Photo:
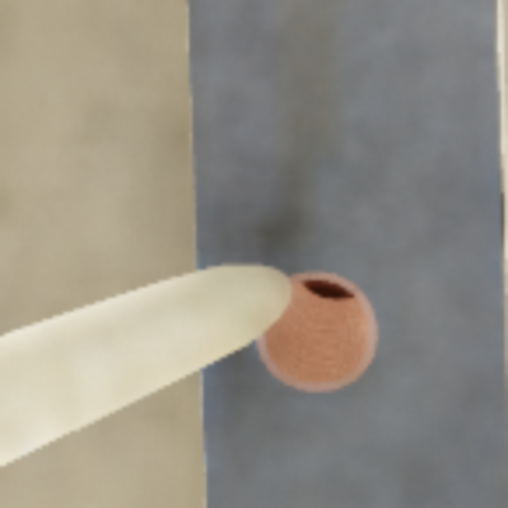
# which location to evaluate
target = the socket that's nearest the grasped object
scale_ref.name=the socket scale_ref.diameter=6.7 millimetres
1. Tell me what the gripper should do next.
Tilt the grasped object's back end 7.9° right and 4.6° down in the image, pivoting on its leading end. Move the grasped object 0.003 m right and 0.003 m down in the image. Then slide it straight in.
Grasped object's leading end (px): (274, 289)
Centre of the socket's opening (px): (315, 331)
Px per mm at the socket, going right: 15.6
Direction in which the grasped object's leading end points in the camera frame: [0.33, 0.02, 0.94]
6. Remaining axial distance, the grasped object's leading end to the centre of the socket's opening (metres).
Hard to tell from nearly end-on: probably 0.000 to 0.006 m. A look from the side would settle it.
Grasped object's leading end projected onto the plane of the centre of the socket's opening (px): (274, 286)
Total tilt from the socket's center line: 9.1°
